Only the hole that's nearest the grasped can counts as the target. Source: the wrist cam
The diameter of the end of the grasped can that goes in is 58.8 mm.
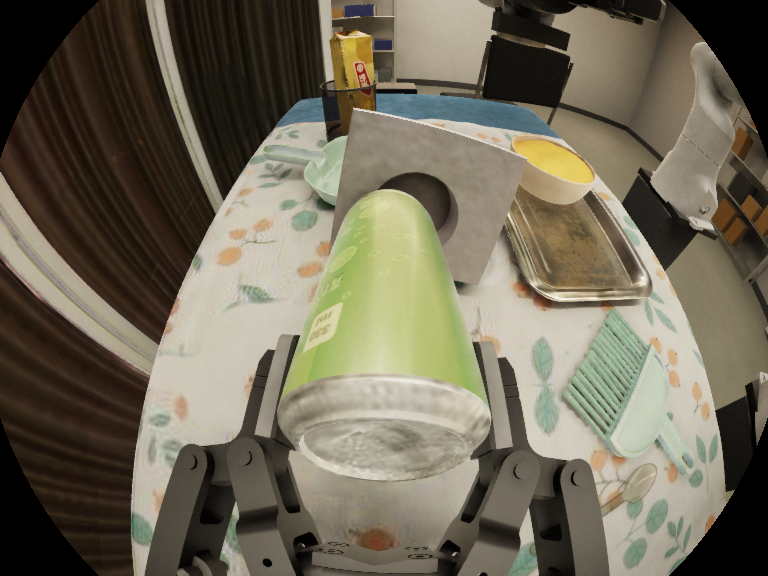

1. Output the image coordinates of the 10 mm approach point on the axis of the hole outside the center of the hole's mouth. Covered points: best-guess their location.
(415, 221)

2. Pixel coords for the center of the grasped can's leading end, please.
(388, 230)

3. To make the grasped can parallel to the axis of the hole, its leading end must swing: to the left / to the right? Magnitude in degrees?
1° left

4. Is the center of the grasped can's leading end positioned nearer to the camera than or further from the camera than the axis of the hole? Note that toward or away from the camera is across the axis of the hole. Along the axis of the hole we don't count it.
Further

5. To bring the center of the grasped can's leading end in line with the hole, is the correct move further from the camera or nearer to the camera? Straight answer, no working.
Nearer

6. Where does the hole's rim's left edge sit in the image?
(369, 221)

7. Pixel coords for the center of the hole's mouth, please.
(414, 216)

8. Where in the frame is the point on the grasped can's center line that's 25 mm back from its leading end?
(387, 246)

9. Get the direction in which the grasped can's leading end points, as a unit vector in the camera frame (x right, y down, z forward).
[0.03, -0.57, 0.82]

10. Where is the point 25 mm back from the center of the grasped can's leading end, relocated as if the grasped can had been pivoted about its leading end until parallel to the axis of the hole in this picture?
(387, 246)

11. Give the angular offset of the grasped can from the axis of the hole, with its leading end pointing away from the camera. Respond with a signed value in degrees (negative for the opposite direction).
-1

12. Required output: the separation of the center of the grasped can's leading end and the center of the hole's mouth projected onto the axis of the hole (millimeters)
6.1

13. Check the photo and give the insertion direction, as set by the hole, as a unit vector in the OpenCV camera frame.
[0.02, -0.55, 0.83]

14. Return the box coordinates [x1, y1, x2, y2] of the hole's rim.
[369, 172, 458, 256]

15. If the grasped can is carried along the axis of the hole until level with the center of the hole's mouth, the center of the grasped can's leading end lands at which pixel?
(388, 226)
